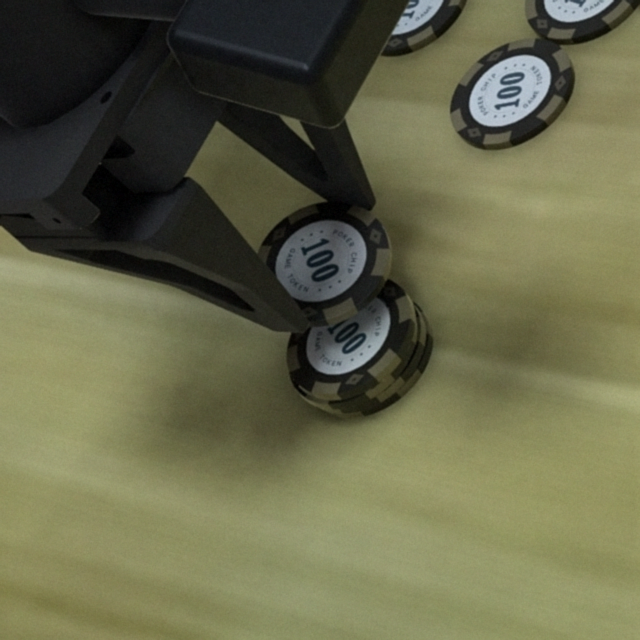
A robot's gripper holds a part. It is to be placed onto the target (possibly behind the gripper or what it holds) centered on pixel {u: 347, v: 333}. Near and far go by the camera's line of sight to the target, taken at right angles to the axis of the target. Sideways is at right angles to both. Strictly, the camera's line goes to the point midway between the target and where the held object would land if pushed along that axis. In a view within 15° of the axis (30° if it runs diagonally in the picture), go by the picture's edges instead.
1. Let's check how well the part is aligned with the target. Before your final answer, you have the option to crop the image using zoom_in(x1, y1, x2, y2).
zoom_in(160, 140, 500, 480)
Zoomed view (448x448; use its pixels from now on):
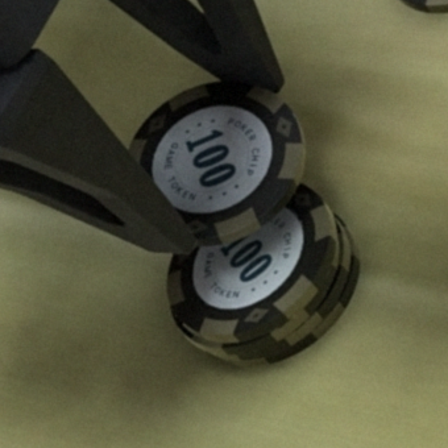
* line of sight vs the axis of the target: 46°
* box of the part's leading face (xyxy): [128, 88, 305, 247]
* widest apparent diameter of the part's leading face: 186 px
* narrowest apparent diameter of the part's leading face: 149 px
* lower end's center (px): (216, 166)
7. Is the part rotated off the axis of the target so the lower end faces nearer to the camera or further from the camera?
further
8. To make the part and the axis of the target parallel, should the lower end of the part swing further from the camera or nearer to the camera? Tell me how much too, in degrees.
nearer, 12°
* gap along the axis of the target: 11.6 mm
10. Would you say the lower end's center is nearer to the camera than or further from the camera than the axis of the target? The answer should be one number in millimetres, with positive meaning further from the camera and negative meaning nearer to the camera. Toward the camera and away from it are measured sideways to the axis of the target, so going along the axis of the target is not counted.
+15.1
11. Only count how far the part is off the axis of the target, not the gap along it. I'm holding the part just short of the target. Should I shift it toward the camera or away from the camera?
I should shift it toward the camera.
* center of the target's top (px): (247, 255)
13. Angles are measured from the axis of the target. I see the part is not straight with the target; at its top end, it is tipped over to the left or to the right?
It is tipped to the right.
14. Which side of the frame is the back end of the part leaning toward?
Right
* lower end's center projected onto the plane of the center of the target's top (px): (242, 196)
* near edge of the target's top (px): (290, 306)
